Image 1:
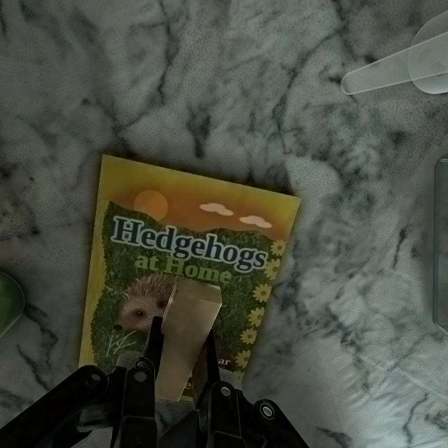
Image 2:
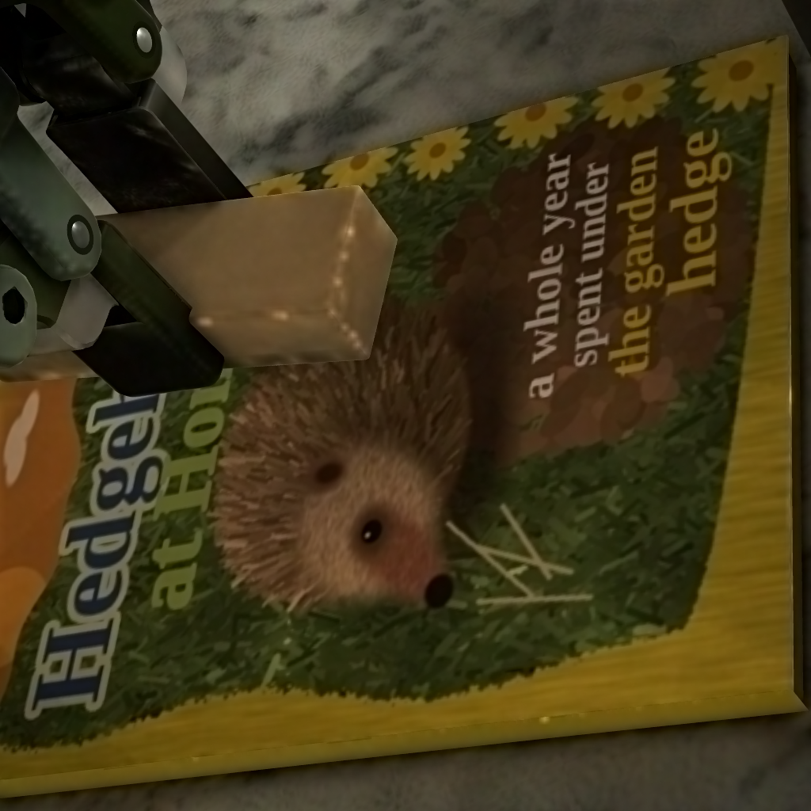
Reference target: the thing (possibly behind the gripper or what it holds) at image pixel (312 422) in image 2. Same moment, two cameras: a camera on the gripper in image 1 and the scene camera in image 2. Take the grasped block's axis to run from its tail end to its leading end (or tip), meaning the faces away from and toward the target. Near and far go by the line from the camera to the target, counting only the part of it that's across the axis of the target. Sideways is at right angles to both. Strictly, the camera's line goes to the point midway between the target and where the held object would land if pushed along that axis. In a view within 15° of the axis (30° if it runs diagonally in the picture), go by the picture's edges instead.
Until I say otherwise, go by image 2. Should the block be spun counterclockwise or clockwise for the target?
Counterclockwise
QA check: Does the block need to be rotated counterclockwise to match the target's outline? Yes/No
Yes
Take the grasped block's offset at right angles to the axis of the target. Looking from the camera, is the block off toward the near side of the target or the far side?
Far side
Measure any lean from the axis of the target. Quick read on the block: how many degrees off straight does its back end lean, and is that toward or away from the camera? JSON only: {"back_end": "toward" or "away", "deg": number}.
{"back_end": "toward", "deg": 2}
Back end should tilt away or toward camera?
away
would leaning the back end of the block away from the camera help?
yes
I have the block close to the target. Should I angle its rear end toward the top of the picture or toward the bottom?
Bottom
